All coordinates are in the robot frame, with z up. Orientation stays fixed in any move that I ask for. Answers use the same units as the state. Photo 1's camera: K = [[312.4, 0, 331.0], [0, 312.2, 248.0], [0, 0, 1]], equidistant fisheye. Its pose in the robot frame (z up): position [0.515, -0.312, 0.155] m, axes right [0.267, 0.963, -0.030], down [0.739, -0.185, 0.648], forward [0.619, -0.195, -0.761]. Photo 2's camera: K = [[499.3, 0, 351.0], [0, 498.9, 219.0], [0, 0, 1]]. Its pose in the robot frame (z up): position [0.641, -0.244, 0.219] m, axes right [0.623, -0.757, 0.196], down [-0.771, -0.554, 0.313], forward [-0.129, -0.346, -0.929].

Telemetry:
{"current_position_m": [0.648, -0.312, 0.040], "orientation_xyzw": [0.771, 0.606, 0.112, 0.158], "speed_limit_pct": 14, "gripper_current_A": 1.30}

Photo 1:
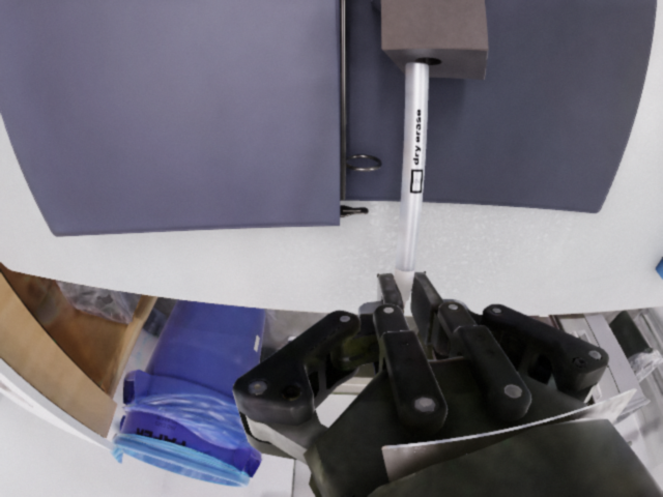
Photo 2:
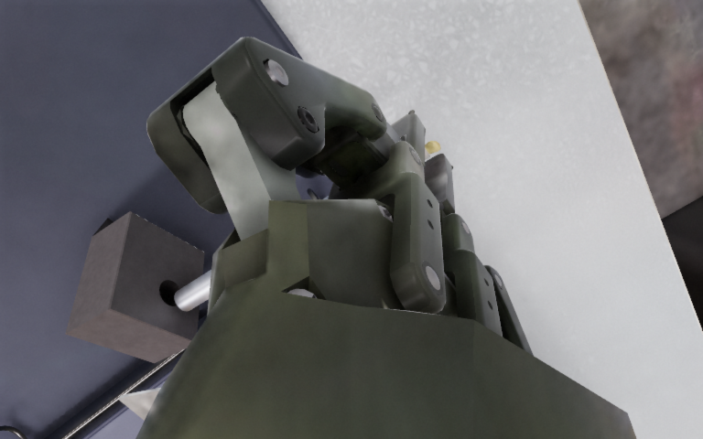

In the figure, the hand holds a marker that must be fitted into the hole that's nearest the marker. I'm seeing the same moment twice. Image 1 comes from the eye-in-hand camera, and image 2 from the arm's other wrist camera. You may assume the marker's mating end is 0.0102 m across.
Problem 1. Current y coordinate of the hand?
-0.312
